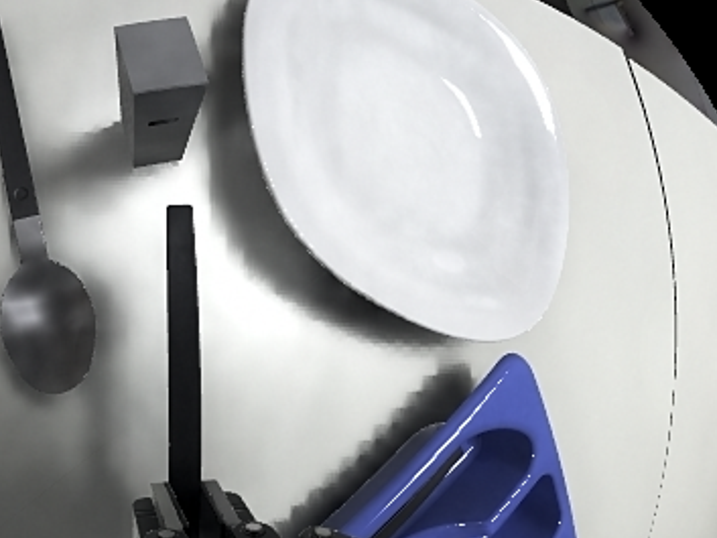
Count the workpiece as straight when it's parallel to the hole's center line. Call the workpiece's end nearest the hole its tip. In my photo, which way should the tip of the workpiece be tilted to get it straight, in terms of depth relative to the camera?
Toward the camera
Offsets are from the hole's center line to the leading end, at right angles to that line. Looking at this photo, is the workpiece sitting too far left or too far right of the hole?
It's sitting too far left.
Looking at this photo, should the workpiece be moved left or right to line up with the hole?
It should be moved right.
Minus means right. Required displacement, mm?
-2 mm
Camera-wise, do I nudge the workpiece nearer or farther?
farther
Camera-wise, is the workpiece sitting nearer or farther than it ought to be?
nearer
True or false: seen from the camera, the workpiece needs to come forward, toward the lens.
False
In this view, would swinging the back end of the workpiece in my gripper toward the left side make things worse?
Yes
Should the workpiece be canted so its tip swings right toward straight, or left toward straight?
Left
